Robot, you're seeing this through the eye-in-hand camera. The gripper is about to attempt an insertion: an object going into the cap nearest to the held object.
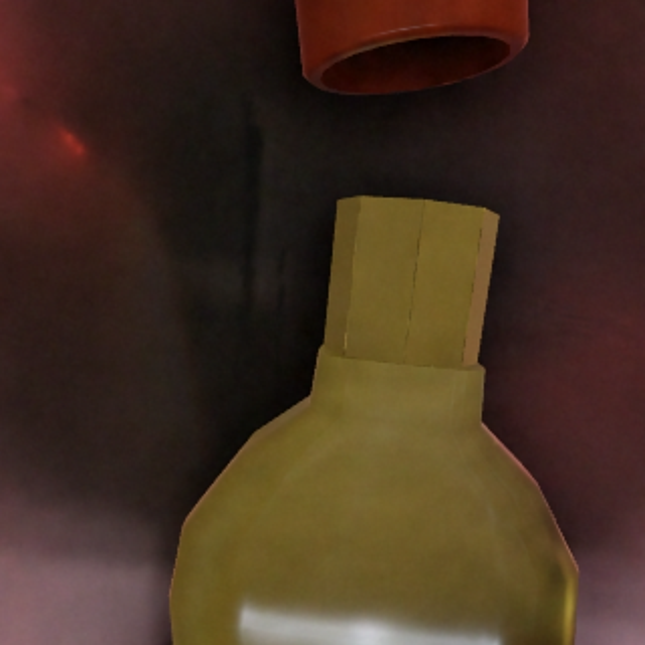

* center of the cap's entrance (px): (414, 67)
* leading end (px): (418, 207)
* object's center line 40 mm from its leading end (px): (371, 581)
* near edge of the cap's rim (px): (412, 39)
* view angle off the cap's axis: 76.9 deg
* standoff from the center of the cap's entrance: 12 mm
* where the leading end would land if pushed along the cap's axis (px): (408, 72)
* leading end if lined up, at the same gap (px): (423, 205)

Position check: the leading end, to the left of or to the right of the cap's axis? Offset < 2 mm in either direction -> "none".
none

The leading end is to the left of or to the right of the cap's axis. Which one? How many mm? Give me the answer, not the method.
left, 1 mm

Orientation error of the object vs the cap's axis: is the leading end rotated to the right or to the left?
right

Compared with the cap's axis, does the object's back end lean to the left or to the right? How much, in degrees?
left, 11.6 deg

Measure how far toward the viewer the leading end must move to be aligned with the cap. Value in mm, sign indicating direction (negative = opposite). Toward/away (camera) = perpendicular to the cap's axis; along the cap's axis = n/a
+1

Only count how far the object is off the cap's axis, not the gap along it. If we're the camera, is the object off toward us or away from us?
away from us
